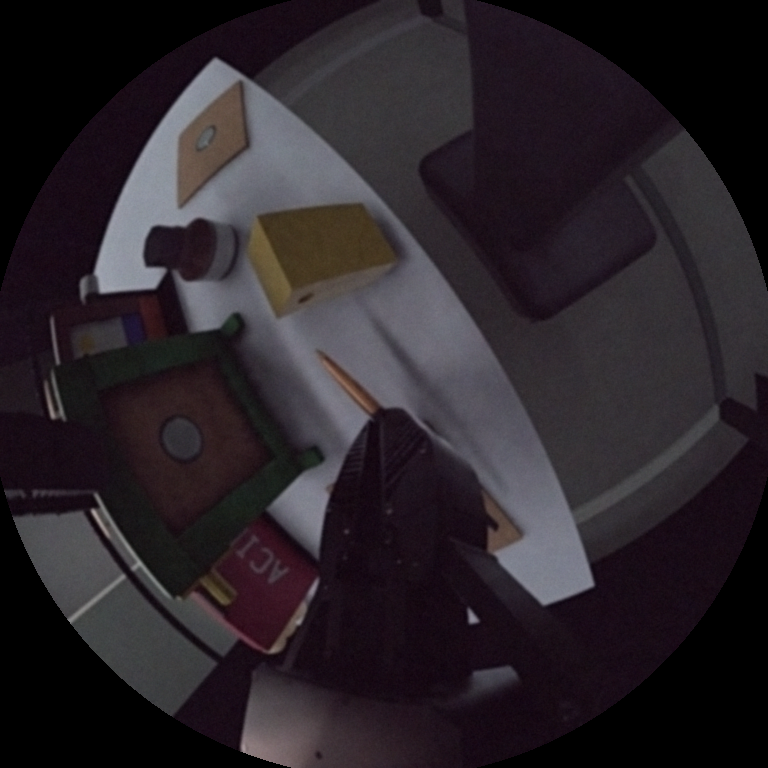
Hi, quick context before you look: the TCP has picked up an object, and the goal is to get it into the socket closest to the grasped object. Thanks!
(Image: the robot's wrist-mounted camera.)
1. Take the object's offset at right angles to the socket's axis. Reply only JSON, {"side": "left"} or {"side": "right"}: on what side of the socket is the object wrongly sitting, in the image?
{"side": "left"}
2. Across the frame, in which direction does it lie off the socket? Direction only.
left
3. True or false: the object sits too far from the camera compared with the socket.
True
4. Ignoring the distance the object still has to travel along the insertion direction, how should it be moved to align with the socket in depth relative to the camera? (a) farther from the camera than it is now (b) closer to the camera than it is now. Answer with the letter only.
b
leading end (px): [315, 349]
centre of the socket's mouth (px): [305, 298]
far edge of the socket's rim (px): [306, 300]
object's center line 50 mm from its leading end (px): [387, 423]
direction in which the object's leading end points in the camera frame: [-0.69, -0.71, -0.13]
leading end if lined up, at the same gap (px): [327, 340]
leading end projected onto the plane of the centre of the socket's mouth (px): [294, 309]
